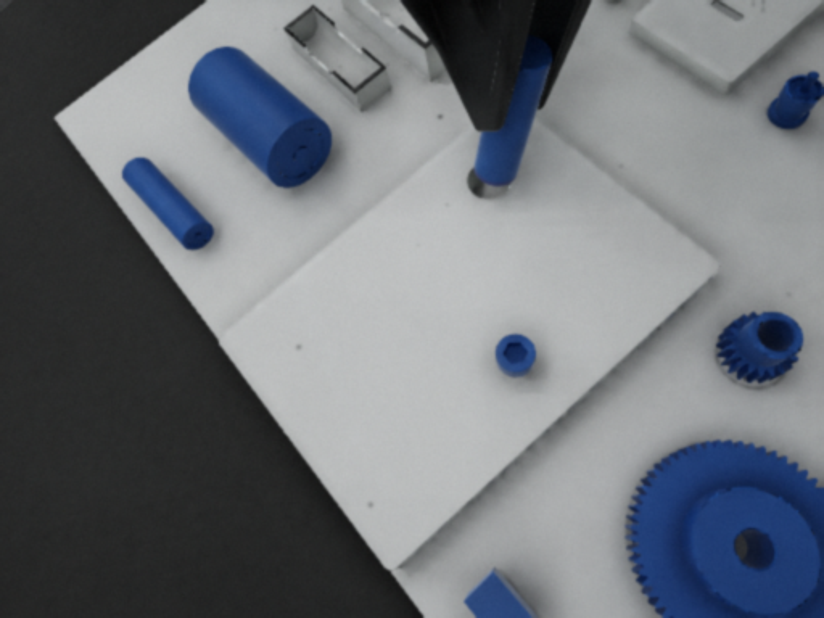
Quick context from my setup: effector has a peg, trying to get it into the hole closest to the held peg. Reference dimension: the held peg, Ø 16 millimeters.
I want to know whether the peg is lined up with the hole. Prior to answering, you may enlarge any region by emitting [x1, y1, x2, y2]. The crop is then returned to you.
[300, 0, 590, 290]
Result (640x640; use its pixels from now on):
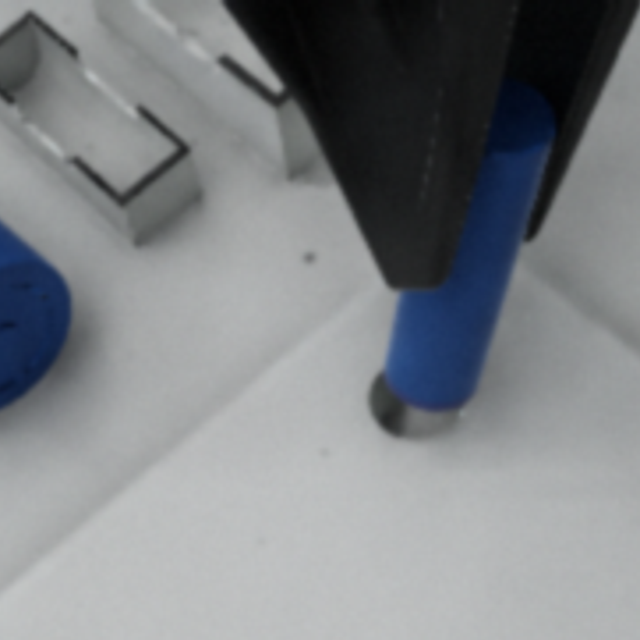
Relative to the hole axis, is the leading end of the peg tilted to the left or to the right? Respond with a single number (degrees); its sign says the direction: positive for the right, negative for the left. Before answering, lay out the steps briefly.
Leading end at (431, 375)
30 mm back along its center line: (467, 232)
If it were straight, that would be at (425, 258)
The difference has a component of 43.1 px to the right
At about 7.09 px/mm, that's 43.1 / 7.09 = 6.1 mm
Its tail end leans asin(6.1 / 30) = 12° that way, so its leading end points to the left
Answer: -12
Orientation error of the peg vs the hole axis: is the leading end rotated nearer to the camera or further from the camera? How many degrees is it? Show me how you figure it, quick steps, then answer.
Leading end at (431, 375)
30 mm back along its center line: (467, 232)
If it were straight, that would be at (425, 258)
The difference has a component of 25.9 px further from the camera
At about 5.81 px/mm, that's 25.9 / 5.81 = 4.5 mm
Its tail end leans asin(4.5 / 30) = 9° that way, so its leading end points nearer to the camera
Answer: Nearer, 9 degrees
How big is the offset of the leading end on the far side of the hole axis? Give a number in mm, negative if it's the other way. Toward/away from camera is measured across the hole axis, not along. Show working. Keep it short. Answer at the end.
Leading end at (431, 375), hole at (417, 396)
Gap along the axis ≈ 11.9 mm
Pushed straight in, it lands at (433, 413)
Its miss has a component of 18.7 px nearer to the camera
Scale that way ≈ 5.02 px/mm
Offset = 18.7 / 5.02 = 3.7 mm
Answer: -3.7
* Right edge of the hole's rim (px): (466, 391)
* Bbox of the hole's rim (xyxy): [369, 355, 466, 438]
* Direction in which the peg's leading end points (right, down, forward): [-0.04, 0.47, 0.88]
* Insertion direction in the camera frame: [0.16, 0.33, 0.93]
